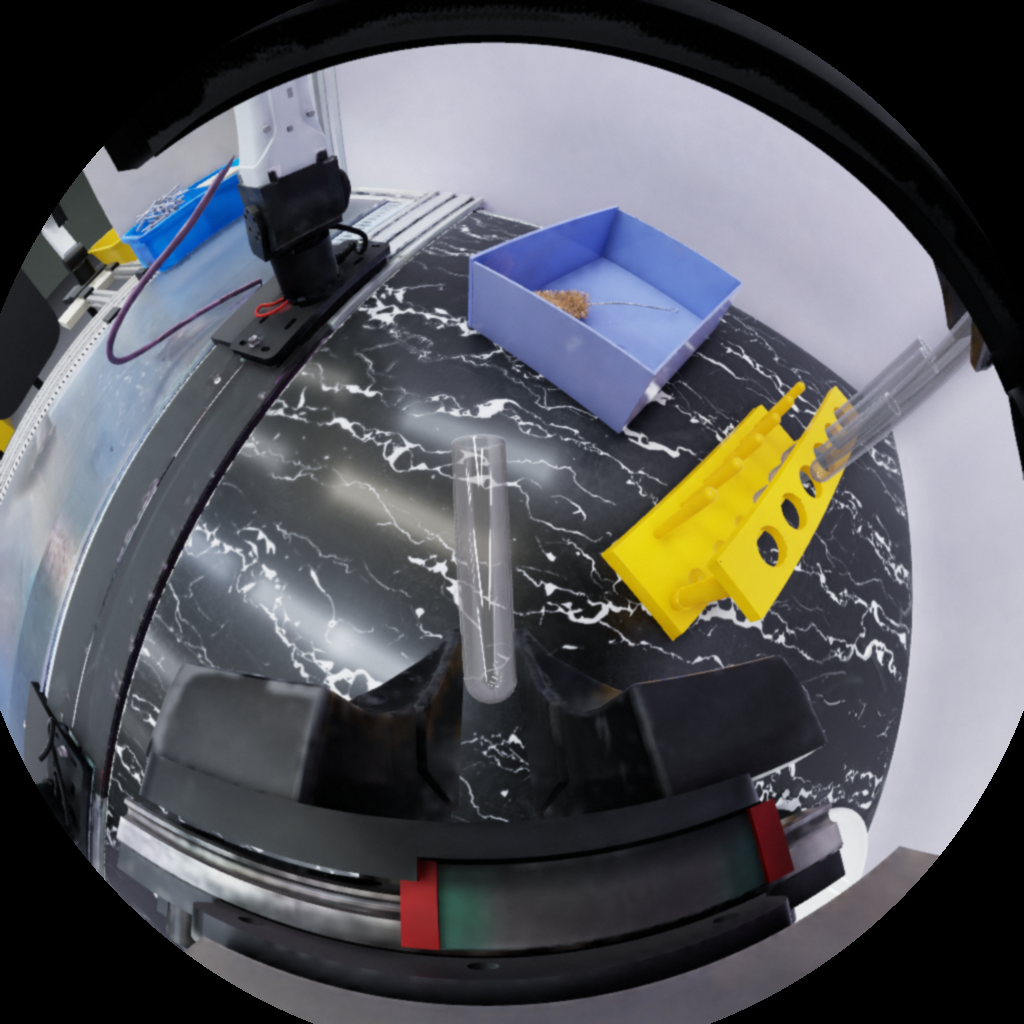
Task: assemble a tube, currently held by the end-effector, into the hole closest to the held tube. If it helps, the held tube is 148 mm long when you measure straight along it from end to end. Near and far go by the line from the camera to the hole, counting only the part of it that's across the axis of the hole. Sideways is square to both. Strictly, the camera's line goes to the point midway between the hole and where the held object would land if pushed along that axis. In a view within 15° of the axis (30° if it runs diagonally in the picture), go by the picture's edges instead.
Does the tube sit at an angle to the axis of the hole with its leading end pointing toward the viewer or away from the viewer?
Away

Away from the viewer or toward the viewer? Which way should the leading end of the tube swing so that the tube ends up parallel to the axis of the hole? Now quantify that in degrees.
2.5 degrees toward

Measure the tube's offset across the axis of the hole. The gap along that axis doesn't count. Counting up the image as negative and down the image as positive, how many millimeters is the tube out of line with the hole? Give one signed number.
-2.3 mm

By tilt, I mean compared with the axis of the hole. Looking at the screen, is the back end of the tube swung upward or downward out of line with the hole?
upward

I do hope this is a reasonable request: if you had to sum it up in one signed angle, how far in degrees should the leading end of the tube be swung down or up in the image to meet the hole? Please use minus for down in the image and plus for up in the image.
+2.4°

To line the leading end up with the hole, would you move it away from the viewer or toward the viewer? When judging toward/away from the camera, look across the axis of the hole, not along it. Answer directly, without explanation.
Toward
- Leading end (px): [813, 475]
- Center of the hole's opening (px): [811, 481]
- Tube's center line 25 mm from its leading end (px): [839, 455]
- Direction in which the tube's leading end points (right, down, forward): [-0.03, 0.38, 0.92]
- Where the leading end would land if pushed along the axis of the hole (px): [811, 476]
